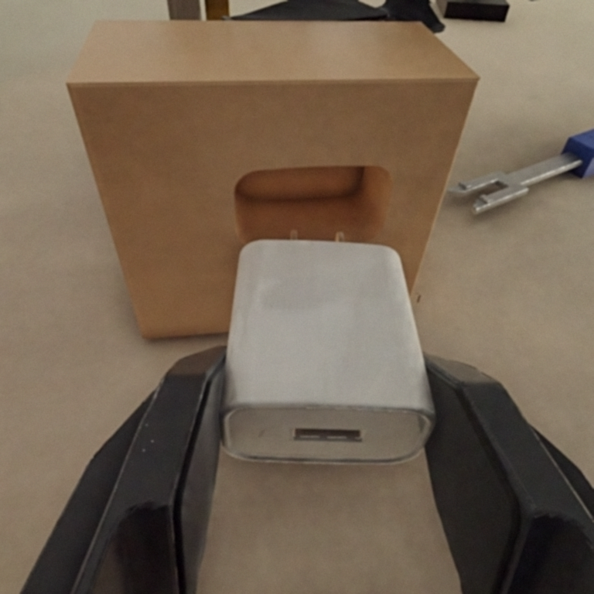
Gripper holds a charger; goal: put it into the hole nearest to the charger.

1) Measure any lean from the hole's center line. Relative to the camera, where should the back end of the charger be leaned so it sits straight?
Away from the camera
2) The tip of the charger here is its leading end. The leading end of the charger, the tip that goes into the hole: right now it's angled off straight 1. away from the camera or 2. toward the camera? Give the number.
1
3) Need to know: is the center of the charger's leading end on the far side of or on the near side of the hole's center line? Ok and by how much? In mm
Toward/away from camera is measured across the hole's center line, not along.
7.1 mm to the far side
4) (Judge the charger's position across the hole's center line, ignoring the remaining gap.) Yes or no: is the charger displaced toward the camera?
No
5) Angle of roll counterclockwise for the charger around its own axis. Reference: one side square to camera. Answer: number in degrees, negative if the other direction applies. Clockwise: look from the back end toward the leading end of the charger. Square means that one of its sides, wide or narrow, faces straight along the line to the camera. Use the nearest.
-7
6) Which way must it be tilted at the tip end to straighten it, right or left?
left
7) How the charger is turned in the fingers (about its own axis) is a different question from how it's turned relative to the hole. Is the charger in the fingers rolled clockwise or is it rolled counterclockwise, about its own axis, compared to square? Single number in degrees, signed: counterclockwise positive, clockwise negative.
0
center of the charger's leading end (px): [316, 236]
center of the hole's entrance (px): [313, 209]
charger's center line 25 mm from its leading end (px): [319, 300]
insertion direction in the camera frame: [-0.15, -0.71, 0.68]
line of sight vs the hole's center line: 37°
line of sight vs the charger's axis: 39°
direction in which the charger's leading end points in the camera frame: [0.00, -0.72, 0.70]
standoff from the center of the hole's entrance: 2.8 mm
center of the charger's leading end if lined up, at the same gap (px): [315, 215]
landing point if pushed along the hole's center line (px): [314, 230]
